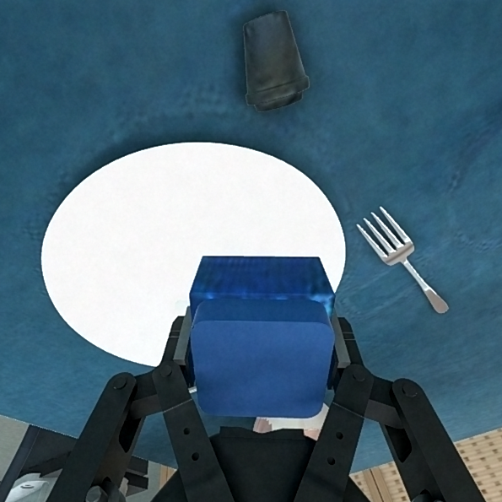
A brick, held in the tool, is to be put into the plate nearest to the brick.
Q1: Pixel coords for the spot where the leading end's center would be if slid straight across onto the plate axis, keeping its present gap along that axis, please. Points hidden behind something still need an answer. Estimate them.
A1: [206, 330]

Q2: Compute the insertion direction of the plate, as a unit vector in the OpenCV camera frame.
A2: [-0.13, -0.65, 0.75]

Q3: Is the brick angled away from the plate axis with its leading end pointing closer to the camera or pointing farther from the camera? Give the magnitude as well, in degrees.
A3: farther, 13 deg

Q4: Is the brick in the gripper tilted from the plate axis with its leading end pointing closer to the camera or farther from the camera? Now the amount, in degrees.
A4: farther, 13 deg

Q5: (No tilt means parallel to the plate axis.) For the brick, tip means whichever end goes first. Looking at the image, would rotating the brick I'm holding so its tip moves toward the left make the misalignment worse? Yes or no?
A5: No

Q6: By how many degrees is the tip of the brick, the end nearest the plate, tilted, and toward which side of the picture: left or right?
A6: 9° to the right

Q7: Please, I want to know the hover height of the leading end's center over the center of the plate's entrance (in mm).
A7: 37 mm

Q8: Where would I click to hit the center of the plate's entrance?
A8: [203, 289]

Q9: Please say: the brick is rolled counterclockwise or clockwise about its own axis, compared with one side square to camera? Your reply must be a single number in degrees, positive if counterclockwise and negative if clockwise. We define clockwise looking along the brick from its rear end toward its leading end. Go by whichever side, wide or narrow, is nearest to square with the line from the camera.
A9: -2

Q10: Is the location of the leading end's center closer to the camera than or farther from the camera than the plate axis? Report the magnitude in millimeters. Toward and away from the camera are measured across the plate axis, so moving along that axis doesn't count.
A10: closer, 17 mm

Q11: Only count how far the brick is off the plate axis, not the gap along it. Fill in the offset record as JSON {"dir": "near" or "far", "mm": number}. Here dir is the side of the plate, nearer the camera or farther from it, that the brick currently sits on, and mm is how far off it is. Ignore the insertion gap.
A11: {"dir": "near", "mm": 17}

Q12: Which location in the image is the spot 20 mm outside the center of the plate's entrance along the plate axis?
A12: [205, 310]

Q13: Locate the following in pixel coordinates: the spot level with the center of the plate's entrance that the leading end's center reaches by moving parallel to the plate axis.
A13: [249, 265]

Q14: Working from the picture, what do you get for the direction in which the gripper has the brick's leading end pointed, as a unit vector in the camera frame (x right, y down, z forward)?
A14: [0.05, -0.48, 0.87]

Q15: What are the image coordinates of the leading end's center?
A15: [259, 304]

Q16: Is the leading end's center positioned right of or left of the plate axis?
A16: right

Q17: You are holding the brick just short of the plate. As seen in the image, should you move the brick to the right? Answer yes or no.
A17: No

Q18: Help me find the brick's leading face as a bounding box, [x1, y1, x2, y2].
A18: [201, 255, 320, 346]
